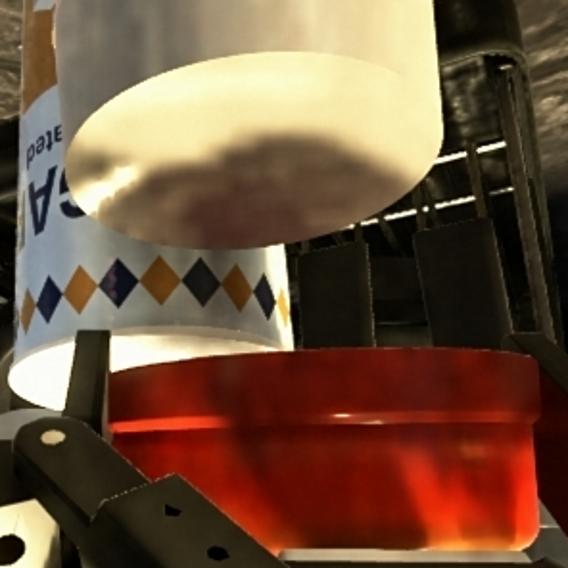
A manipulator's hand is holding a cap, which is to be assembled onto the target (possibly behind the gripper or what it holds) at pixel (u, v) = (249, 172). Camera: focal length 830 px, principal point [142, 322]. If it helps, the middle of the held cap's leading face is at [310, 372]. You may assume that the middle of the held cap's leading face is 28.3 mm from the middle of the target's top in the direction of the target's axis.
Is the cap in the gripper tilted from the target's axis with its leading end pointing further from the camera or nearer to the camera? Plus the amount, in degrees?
Nearer, 10 degrees
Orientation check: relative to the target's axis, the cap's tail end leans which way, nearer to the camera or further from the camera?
Further
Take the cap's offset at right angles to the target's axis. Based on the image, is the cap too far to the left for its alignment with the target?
No
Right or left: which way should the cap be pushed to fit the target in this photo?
It should be pushed to the left.
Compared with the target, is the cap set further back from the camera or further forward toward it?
Further back
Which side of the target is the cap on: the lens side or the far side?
the far side
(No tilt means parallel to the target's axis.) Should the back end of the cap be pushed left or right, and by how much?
Right, 3°
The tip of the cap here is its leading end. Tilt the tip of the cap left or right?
Left
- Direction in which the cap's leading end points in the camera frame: [-0.02, -0.99, 0.16]
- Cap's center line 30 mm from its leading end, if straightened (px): [327, 539]
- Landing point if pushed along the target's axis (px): [296, 233]
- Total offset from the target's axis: 26.8 mm
